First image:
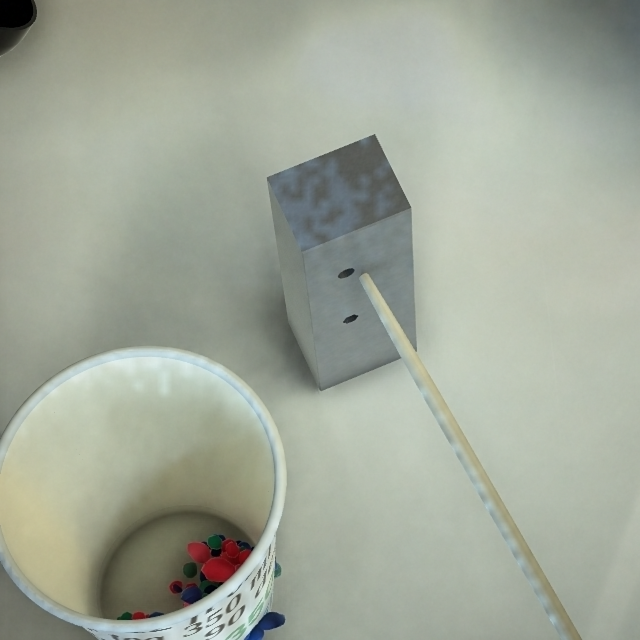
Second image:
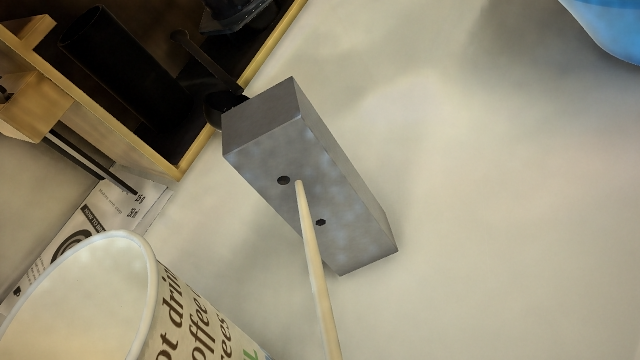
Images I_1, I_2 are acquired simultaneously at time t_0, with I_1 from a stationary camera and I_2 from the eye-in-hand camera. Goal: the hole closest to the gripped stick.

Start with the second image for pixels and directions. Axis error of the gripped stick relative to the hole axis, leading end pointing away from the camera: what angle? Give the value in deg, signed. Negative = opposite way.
6
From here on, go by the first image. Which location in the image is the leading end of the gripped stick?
(363, 275)
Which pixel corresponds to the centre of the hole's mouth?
(346, 273)
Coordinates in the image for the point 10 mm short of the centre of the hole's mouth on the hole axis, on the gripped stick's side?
(358, 299)
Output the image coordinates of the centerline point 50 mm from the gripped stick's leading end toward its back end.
(434, 400)
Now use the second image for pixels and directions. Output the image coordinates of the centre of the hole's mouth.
(283, 180)
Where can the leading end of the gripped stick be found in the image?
(298, 182)
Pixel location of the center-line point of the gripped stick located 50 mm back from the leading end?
(316, 270)
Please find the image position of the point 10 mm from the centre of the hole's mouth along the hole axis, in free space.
(286, 197)
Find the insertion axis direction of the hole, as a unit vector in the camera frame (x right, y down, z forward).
[-0.16, -0.70, 0.70]
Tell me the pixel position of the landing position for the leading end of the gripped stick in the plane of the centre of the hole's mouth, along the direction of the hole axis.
(297, 180)
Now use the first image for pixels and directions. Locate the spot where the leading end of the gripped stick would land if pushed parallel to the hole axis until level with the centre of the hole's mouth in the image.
(361, 272)
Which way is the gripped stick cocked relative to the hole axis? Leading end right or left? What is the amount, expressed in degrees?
Left, 4°
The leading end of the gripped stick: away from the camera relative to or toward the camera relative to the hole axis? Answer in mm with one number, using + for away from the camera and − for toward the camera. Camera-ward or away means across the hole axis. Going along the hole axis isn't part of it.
4.3
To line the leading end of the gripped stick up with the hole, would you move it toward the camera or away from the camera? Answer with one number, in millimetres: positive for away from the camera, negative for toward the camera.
-4.3
